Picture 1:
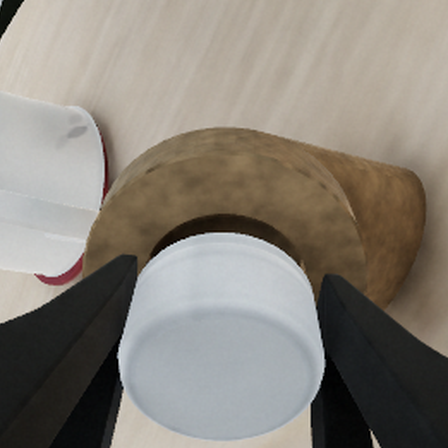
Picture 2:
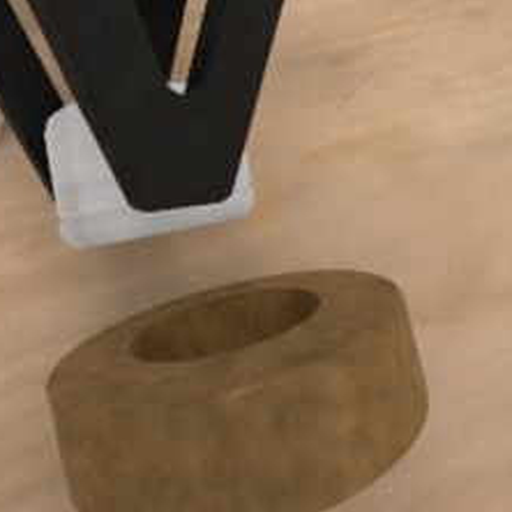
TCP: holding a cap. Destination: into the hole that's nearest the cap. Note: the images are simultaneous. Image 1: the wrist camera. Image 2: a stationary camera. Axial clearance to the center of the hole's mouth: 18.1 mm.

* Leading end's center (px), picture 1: (222, 300)
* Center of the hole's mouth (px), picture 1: (224, 286)
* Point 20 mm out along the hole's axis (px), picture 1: (223, 341)
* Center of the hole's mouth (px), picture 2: (224, 319)
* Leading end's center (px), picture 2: (163, 231)
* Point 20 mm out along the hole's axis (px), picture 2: (198, 210)
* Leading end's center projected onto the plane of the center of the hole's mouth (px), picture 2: (188, 337)
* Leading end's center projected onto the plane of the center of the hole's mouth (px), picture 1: (224, 253)

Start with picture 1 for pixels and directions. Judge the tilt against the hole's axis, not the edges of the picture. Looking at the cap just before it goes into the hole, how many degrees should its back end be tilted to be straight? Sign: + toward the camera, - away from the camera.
+4.1°

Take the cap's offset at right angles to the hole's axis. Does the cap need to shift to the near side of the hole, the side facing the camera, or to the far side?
far

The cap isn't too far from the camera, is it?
No, it isn't.

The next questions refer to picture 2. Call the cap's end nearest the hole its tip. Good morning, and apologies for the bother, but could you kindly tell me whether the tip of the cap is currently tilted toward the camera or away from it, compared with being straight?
Toward

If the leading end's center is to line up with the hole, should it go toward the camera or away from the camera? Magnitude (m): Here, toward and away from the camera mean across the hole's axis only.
Away, 0.004 m

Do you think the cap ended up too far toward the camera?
Yes
